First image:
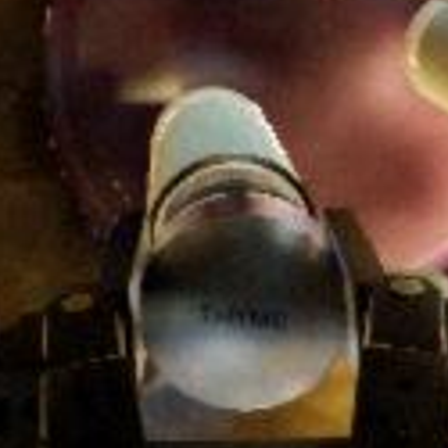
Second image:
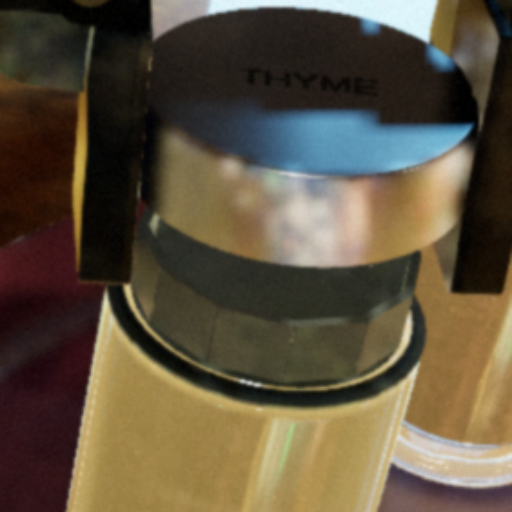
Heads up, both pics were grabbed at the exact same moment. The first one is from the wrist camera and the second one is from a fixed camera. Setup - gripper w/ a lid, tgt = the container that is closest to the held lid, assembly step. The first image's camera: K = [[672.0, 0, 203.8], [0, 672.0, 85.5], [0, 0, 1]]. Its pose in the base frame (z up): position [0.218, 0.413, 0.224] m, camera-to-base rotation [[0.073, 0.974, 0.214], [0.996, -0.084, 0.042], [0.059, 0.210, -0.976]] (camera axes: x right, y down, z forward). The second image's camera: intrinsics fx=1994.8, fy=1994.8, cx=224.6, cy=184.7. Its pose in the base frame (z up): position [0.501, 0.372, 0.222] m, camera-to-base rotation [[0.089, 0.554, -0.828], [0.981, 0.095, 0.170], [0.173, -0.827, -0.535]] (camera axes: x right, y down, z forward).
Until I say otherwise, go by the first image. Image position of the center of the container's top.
[236, 254]
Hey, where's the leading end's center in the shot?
[241, 285]
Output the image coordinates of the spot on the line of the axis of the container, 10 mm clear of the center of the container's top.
[241, 275]
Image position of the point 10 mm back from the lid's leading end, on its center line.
[242, 309]
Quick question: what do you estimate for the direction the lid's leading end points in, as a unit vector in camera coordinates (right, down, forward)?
[0.03, -0.19, 0.98]
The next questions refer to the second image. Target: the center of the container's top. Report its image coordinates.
[281, 238]
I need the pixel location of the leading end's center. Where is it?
[297, 171]
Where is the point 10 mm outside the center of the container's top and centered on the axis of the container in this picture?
[296, 175]
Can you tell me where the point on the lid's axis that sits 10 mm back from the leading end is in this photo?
[305, 102]
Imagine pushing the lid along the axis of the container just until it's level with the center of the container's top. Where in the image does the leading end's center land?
[280, 245]
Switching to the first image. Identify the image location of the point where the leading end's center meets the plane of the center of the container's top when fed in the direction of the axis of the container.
[235, 261]
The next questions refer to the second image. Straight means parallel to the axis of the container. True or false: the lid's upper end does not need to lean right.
false
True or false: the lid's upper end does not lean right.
true
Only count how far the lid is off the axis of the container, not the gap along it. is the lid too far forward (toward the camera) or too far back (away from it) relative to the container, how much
too far forward, 1.6 mm
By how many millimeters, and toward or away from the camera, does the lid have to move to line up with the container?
1.6 mm away from the camera.
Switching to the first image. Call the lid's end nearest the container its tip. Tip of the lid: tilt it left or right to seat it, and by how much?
Left by 5°
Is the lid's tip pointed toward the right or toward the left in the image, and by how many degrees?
Toward the right, 5°
